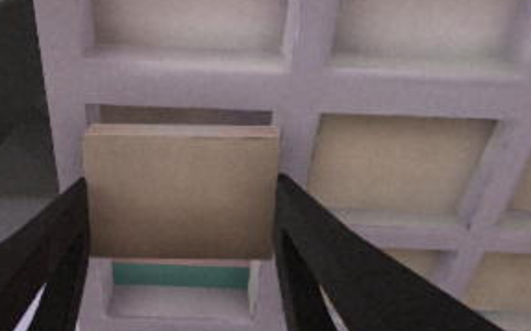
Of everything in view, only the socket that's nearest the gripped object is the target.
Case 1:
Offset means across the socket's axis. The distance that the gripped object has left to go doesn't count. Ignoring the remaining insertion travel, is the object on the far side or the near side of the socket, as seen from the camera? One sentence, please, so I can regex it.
It is on the far side.
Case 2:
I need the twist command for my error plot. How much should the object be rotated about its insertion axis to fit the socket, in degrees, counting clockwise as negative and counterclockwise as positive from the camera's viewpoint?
-2°
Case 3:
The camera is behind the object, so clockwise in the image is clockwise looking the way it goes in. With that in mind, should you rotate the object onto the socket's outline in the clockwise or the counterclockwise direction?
Rotate it in the clockwise direction.
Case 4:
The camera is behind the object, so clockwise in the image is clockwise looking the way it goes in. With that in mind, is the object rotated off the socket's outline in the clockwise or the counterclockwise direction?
It's rotated off in the counterclockwise direction.
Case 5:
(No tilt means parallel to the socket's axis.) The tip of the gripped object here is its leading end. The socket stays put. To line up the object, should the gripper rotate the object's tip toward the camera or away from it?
Rotate the tip 11° toward the camera.
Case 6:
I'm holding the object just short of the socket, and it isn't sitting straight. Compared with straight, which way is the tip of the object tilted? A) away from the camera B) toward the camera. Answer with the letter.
A
